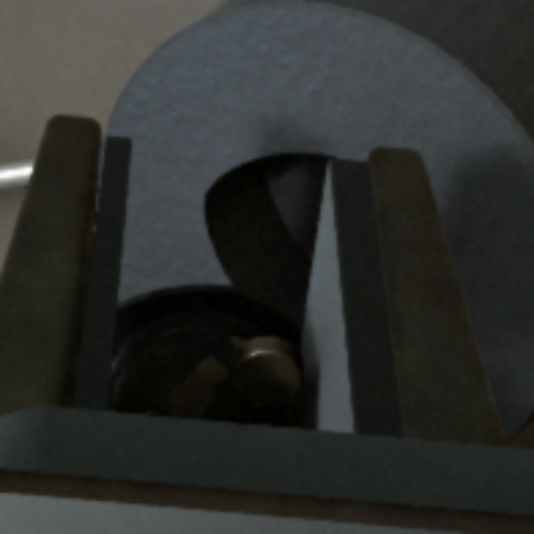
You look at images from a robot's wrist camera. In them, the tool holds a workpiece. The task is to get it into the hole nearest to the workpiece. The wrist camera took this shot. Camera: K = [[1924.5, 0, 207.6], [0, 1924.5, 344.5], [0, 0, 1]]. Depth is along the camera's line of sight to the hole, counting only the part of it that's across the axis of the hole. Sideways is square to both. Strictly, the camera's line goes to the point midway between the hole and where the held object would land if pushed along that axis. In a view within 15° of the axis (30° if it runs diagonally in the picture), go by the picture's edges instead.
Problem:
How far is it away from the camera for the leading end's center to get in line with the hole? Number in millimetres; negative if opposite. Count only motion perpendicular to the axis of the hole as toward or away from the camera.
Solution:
-0.1
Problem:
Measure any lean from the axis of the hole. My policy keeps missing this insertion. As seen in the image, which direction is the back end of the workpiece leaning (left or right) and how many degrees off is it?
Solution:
Right, 23 degrees
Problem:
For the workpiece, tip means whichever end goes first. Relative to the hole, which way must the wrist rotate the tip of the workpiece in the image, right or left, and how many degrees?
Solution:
Right, 23 degrees
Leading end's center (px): x=205, y=380
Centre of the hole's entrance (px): x=321, y=257
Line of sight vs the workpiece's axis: 39°
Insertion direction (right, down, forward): [0.46, -0.46, 0.76]
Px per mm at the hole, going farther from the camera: 8.4
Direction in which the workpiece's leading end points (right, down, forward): [0.06, -0.61, 0.79]
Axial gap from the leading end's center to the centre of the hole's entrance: 24.6 mm
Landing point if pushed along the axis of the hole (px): x=323, y=260
